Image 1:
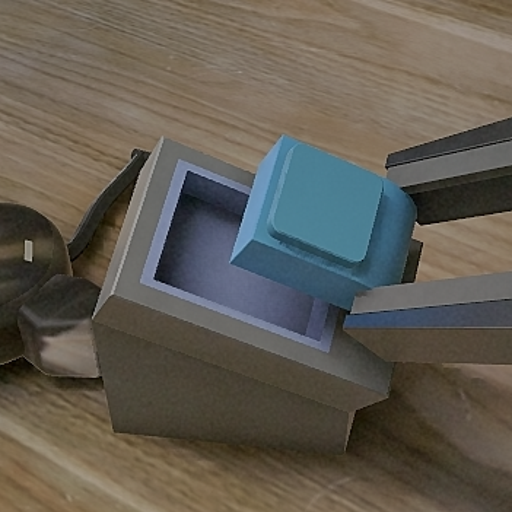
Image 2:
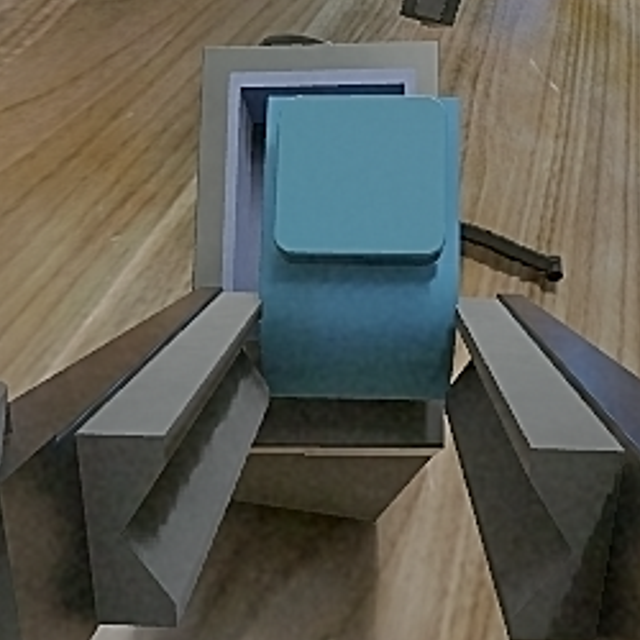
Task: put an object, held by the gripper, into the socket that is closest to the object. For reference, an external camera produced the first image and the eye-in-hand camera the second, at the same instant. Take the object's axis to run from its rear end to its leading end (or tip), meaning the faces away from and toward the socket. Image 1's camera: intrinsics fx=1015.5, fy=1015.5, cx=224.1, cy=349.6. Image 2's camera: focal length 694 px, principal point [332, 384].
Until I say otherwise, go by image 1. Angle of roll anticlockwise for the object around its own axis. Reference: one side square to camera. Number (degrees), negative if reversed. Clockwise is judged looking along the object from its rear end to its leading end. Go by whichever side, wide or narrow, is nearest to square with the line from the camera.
30
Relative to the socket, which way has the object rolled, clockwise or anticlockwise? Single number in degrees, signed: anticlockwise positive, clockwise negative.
-1
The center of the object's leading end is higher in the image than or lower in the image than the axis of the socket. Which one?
Higher
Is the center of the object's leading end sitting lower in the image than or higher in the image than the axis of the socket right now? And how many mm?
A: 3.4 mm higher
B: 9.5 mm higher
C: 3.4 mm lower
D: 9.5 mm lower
A
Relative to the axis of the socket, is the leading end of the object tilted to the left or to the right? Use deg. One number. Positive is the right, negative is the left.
1
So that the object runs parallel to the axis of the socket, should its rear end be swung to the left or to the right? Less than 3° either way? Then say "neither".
neither
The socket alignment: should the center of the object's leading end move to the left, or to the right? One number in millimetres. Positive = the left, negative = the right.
18.3
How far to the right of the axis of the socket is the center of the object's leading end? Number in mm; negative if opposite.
18.3
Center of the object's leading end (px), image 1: [322, 244]
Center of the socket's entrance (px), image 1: [253, 256]
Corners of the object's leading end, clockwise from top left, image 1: [259, 164], [409, 226], [385, 325], [228, 263]
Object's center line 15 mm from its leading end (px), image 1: [343, 225]
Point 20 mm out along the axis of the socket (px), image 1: [279, 232]
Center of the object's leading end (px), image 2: [360, 272]
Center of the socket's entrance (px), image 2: [320, 200]
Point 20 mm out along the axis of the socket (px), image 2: [310, 152]
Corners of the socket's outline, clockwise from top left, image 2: [239, 87], [405, 83], [406, 322], [231, 323]
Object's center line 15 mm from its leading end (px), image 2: [359, 242]
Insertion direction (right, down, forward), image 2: [0.06, 0.15, 0.99]
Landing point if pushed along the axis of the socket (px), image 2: [360, 281]
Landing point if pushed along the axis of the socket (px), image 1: [314, 250]
